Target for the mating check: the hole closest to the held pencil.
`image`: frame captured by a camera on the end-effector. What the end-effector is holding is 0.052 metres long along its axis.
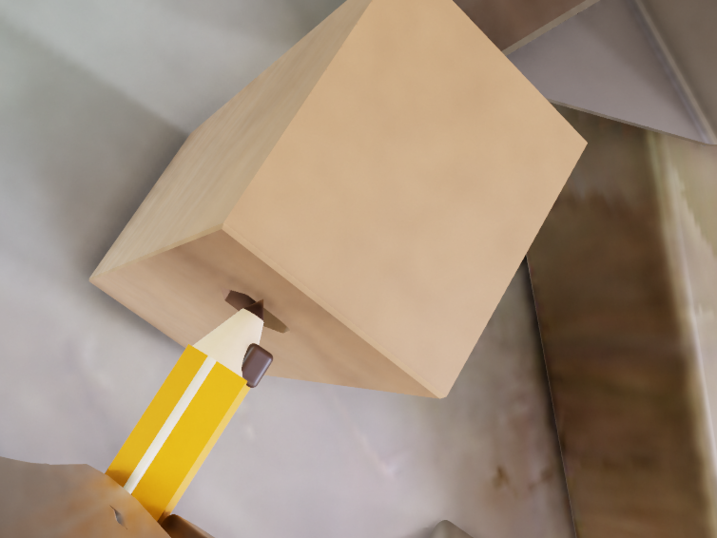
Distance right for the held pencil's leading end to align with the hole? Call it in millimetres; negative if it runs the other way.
-0.3
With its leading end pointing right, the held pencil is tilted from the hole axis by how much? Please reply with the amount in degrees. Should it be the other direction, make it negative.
0.2
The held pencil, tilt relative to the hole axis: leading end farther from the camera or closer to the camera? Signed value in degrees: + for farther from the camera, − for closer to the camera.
-6.9
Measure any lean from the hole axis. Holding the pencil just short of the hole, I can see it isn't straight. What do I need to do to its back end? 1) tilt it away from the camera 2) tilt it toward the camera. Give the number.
2
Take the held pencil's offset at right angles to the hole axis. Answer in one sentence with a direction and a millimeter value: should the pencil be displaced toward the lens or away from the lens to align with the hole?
It should be displaced 8.7 mm away from the lens.
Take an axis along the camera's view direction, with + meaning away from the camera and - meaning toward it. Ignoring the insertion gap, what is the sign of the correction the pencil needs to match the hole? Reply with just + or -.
+
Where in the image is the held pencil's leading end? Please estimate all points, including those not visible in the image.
(263, 298)
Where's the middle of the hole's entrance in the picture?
(253, 310)
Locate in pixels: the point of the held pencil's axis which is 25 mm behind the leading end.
(155, 466)
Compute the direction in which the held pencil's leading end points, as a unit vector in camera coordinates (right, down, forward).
[0.53, -0.84, 0.09]
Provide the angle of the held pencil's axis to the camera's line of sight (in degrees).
82.4 degrees
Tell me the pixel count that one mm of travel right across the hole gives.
7.2
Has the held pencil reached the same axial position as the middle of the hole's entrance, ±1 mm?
yes
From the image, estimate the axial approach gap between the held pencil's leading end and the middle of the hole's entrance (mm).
0.0 mm
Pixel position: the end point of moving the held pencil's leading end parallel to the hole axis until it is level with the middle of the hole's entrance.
(263, 298)
